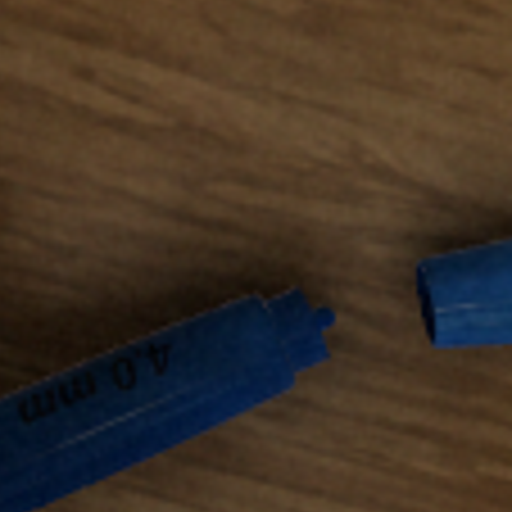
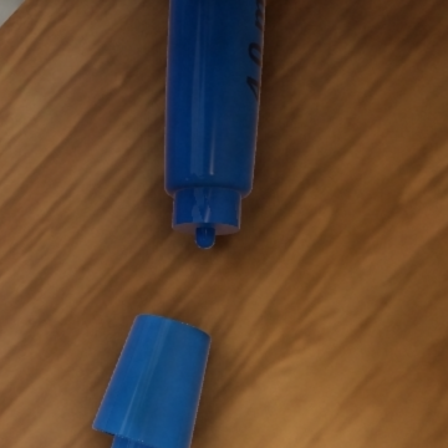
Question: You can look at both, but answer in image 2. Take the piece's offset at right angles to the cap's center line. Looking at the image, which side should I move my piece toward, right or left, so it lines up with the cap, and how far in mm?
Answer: Left, 1 mm
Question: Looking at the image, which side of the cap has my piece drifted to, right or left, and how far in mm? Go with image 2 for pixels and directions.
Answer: Right, 1 mm
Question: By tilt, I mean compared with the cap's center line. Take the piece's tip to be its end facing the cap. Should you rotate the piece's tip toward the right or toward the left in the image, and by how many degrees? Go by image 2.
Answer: Toward the left, 13°
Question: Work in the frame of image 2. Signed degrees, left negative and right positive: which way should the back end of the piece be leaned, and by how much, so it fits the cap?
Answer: +13°
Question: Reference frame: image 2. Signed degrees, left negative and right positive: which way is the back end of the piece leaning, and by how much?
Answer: -13°
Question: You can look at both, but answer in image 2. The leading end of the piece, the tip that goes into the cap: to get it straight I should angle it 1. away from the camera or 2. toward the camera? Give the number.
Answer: 2
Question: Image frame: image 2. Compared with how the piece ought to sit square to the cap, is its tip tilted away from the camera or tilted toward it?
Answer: Away from the camera
